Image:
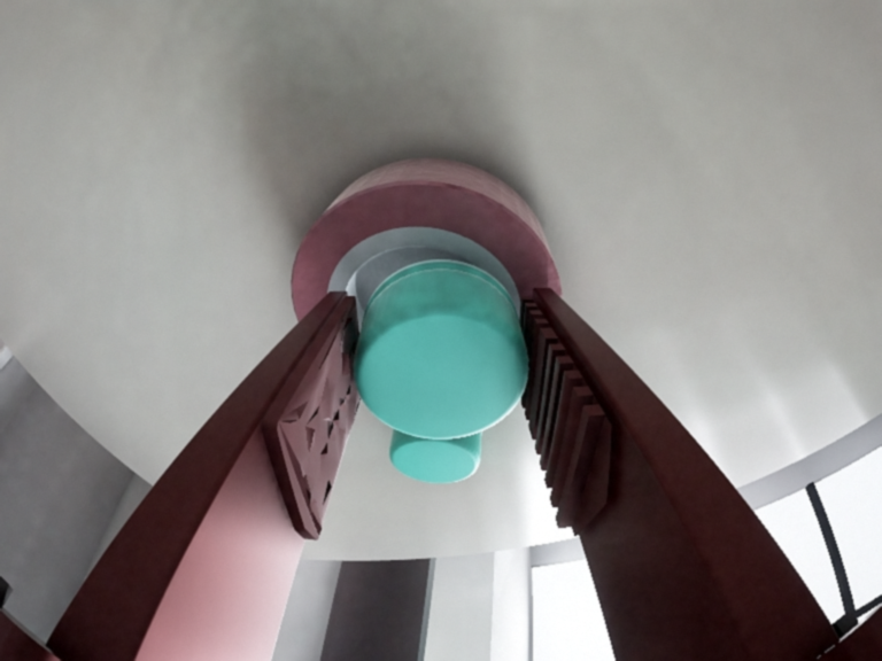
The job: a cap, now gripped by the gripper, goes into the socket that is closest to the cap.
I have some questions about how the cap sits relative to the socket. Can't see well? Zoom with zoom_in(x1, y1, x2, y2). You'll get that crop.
zoom_in(300, 110, 690, 500)
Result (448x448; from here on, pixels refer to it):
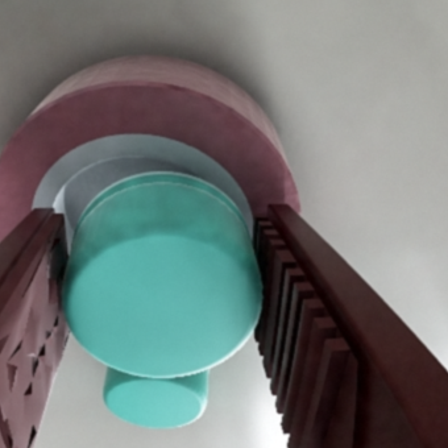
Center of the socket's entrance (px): (140, 238)
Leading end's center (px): (161, 254)
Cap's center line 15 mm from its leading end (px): (162, 305)
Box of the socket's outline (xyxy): [51, 155, 232, 303]
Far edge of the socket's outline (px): (131, 302)
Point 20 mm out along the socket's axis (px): (125, 313)
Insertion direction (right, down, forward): [0.08, -0.63, 0.77]
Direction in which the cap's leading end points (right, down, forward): [-0.01, -0.55, 0.84]
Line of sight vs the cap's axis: 33°
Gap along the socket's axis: 0.45 cm
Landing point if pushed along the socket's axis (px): (163, 239)
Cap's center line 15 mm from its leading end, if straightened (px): (154, 312)
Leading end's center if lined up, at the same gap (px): (137, 253)
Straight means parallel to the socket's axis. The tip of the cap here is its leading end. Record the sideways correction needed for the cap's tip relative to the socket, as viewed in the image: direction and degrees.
Right, 4°
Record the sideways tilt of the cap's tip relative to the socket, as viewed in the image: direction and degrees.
Left, 4°
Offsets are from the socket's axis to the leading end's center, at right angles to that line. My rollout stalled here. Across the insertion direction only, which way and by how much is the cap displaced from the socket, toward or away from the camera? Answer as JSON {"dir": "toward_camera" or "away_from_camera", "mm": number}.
{"dir": "toward_camera", "mm": 0.7}
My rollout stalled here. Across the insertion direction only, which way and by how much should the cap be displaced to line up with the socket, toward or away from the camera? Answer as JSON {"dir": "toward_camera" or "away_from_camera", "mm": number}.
{"dir": "away_from_camera", "mm": 0.7}
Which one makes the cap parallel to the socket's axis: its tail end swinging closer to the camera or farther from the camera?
Farther
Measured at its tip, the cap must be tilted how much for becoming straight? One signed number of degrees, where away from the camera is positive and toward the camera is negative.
-7°
